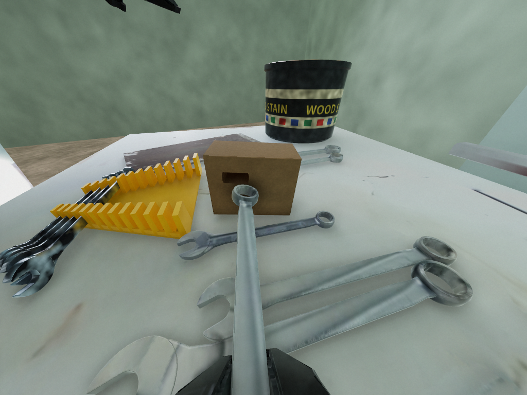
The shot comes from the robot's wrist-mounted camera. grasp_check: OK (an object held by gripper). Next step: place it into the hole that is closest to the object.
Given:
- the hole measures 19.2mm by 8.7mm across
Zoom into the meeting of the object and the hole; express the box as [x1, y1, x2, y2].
[180, 150, 310, 280]
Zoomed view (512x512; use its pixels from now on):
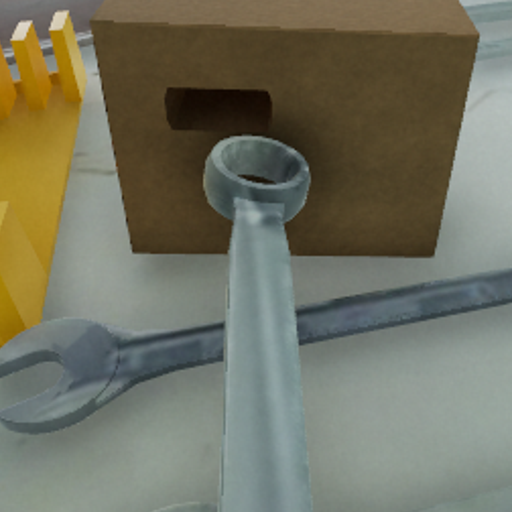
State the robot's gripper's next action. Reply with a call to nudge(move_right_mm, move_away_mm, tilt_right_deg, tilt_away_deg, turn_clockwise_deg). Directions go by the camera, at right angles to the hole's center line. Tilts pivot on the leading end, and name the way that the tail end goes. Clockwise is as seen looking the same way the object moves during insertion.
nudge(-7.9, -5.5, -4, 2, -11)
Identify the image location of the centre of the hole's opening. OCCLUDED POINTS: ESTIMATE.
(219, 110)
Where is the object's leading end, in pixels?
(256, 152)
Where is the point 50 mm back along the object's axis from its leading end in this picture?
(260, 373)
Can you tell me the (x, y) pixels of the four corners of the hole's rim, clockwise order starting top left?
(162, 87), (272, 90), (272, 132), (168, 130)
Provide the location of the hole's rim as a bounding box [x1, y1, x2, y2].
[162, 87, 272, 132]
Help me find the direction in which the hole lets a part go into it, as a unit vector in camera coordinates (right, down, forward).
[-0.04, -0.59, 0.81]
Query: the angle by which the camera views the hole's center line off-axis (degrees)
30°
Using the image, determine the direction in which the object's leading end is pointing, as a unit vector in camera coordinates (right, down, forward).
[-0.11, -0.57, 0.82]
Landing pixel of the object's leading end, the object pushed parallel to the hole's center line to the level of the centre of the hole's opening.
(257, 143)
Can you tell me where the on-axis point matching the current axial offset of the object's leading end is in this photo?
(217, 119)
